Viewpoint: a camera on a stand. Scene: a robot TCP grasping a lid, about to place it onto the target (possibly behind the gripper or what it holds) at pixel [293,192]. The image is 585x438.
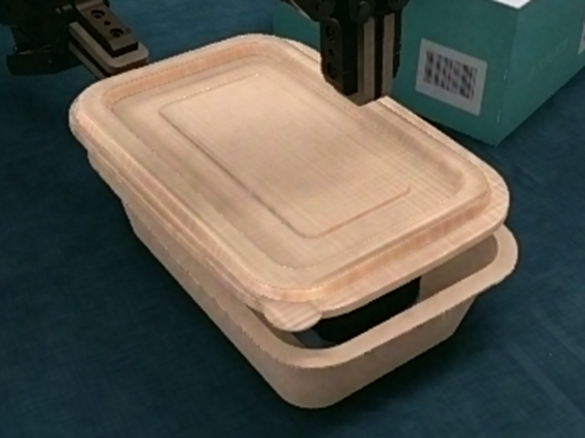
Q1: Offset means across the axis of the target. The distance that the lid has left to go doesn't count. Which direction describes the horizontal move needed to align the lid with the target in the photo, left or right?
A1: Right
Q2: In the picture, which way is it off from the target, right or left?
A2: left
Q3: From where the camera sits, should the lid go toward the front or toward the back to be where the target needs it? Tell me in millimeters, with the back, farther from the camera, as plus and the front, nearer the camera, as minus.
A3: -2.2 mm
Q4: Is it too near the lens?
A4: No
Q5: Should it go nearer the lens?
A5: Yes
